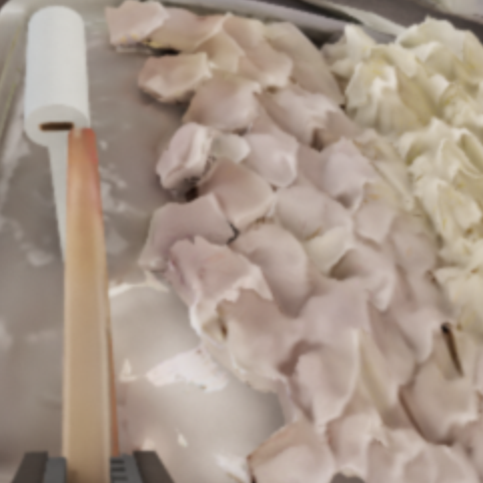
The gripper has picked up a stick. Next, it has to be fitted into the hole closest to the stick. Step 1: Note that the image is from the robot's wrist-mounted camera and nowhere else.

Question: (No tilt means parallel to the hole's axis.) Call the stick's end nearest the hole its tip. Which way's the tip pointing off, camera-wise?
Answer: Away from the camera.
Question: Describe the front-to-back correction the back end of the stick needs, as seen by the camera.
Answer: Leaning away from the camera
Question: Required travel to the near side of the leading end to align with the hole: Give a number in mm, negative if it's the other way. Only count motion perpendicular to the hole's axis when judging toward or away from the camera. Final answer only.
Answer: -0.1
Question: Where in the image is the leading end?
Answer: [81, 130]
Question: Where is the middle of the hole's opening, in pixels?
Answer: [56, 126]
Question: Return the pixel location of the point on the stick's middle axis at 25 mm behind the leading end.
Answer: [83, 185]
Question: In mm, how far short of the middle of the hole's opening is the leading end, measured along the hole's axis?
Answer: 1.8 mm
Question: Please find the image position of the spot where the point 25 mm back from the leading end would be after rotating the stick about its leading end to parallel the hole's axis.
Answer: [84, 202]
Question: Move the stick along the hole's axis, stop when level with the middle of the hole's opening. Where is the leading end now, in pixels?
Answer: [81, 125]
